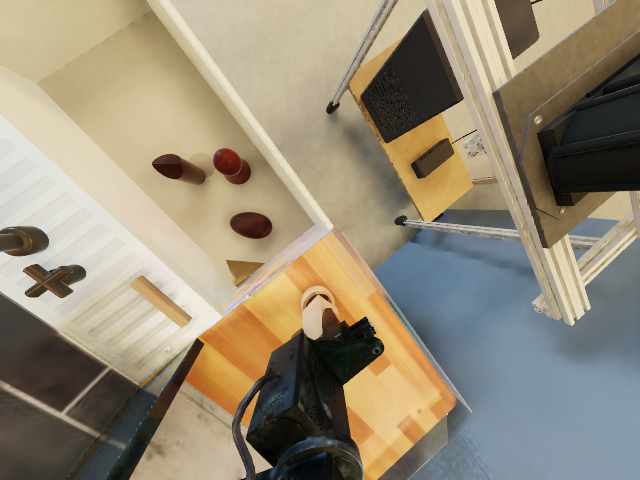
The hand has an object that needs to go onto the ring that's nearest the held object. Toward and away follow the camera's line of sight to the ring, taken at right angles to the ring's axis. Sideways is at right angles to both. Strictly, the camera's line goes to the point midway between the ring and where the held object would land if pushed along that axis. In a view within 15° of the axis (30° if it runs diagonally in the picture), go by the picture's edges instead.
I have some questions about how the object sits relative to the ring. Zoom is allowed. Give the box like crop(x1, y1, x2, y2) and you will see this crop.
crop(270, 260, 370, 360)
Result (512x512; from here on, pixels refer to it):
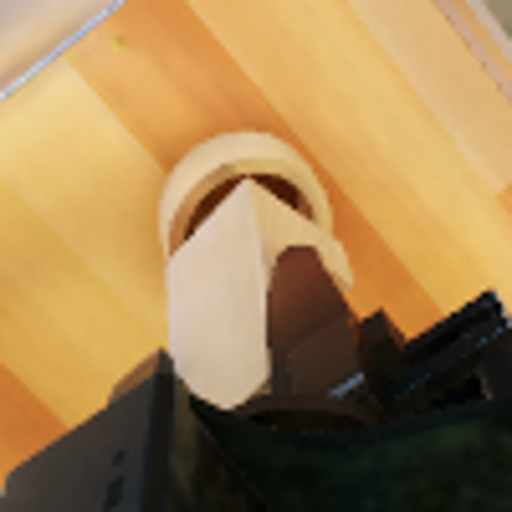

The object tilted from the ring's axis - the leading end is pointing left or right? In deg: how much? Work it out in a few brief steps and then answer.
Leading end at [255, 253]
10 mm back along its center line: [260, 282]
If it were straight, that would be at [265, 276]
The difference has a component of 6.8 px left
At about 4.65 px/mm, that's 6.8 / 4.65 = 1.5 mm
Its rear end leans asin(1.5 / 10) = 9° that way, so its leading end points right
=> right, 9°

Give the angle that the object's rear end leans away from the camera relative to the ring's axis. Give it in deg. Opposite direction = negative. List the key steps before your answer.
If it were straight, the object would be seen about 32° from end-on
It's seen about 37° from end-on
Its rear end leans 37 - 32 = 5° away from the camera, so its leading end points toward the camera
=> 5

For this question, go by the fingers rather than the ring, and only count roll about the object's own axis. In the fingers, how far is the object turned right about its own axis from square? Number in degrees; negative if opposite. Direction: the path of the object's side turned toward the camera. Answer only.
-13

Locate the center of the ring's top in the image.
[251, 236]

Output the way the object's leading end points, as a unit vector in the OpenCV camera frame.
[-0.11, -0.29, 0.95]

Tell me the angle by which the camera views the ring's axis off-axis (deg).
31°

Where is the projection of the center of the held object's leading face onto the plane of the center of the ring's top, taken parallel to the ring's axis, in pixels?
[248, 236]

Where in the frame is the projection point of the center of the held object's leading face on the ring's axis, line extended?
[258, 253]
